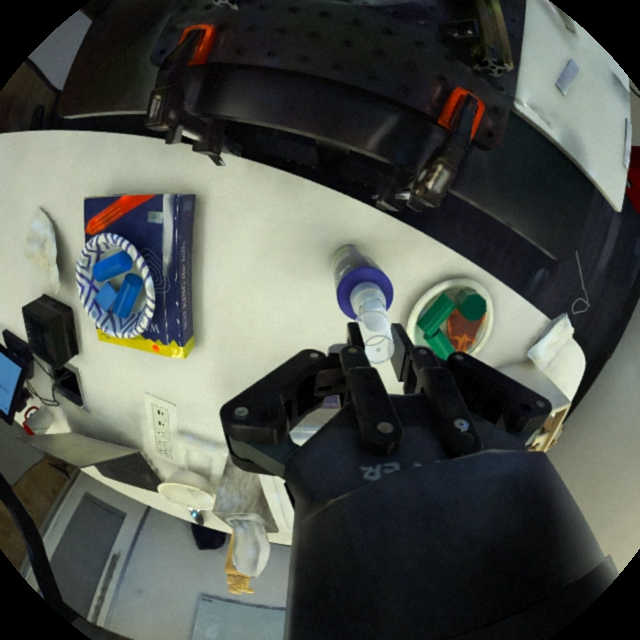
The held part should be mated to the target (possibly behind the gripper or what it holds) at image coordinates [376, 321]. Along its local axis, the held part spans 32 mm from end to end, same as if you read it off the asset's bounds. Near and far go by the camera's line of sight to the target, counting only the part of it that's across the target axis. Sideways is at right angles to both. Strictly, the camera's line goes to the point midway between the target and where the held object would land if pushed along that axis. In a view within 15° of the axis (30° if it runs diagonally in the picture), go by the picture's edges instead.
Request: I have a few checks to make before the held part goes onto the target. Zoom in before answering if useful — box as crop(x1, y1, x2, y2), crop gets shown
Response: crop(320, 290, 420, 390)
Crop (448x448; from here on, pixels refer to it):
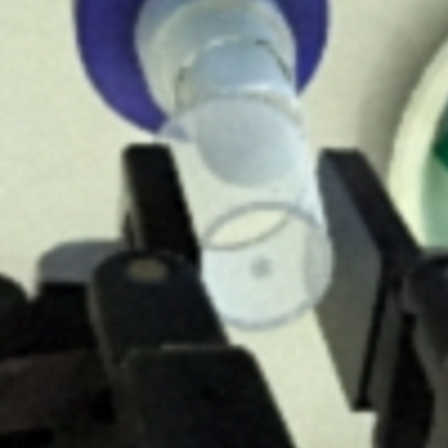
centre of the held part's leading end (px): x=227, y=172
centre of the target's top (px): x=254, y=138
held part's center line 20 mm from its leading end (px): x=248, y=230
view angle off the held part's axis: 25 degrees
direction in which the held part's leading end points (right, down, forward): [0.03, -0.36, 0.93]
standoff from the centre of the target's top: 4.3 mm
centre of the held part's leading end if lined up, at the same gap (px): x=259, y=151
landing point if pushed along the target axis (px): x=223, y=160
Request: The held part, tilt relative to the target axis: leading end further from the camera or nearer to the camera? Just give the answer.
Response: further
